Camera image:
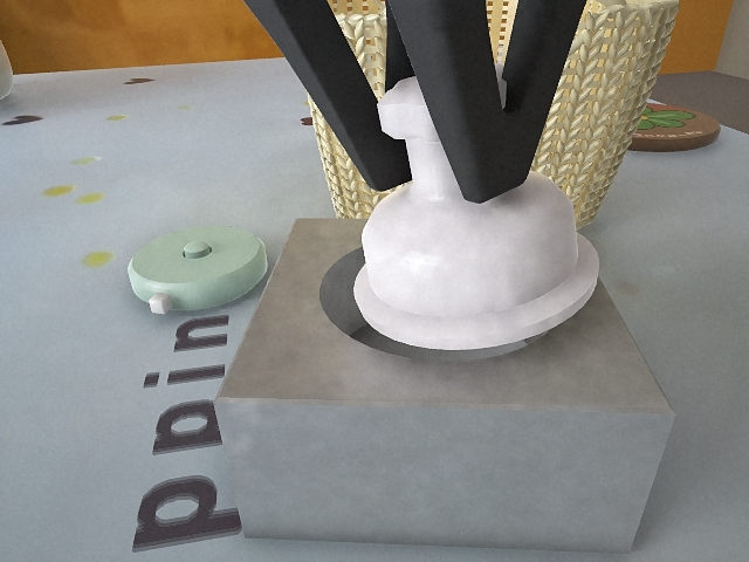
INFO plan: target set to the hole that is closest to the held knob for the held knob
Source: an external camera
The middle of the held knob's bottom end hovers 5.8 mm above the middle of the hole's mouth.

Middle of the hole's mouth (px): (438, 285)
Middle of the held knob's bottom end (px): (472, 278)
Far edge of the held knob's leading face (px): (472, 228)
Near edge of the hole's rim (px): (431, 360)
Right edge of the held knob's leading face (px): (596, 265)
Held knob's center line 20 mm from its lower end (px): (460, 195)
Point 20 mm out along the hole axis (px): (441, 208)
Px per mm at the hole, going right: 4.2
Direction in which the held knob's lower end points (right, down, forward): [0.21, 0.86, 0.47]
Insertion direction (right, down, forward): [0.03, 0.86, 0.51]
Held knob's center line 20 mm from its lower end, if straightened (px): (478, 194)
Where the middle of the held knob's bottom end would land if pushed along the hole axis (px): (470, 300)
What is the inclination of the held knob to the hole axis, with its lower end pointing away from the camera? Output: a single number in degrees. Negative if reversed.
-0.2
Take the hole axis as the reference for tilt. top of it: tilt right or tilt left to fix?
right
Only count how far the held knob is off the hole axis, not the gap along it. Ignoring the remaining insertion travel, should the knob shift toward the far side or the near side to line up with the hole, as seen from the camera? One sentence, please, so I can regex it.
It should shift toward the far side.
